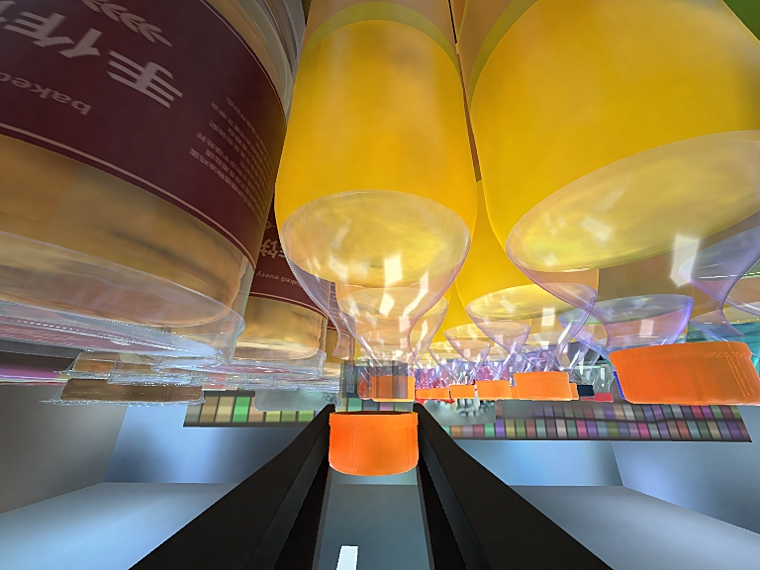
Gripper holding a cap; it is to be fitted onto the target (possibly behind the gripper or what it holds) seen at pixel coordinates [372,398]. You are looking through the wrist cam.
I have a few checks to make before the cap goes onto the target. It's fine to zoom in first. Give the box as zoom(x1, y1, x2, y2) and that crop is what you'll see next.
zoom(290, 370, 440, 520)
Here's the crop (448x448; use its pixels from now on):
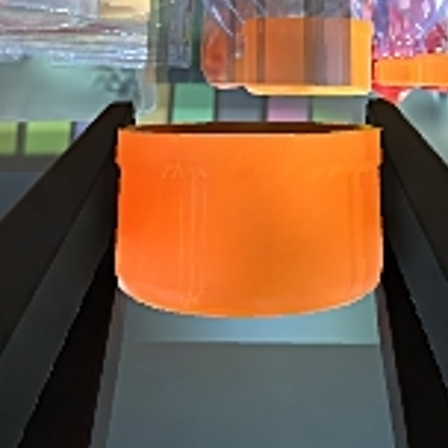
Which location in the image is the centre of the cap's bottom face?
(249, 127)
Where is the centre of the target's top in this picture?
(246, 84)
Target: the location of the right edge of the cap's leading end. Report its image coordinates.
(380, 126)
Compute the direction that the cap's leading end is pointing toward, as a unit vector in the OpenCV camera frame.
[0.00, -0.92, 0.38]
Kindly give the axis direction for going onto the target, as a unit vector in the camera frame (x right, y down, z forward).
[0.01, -0.92, 0.38]
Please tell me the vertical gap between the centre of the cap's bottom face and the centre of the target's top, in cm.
0.47
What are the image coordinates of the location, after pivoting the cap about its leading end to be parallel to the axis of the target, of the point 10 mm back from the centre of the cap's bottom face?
(248, 223)
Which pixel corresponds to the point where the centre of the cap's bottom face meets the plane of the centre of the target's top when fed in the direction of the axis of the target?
(250, 84)
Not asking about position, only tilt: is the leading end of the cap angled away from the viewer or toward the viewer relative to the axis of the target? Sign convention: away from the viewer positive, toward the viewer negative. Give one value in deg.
0
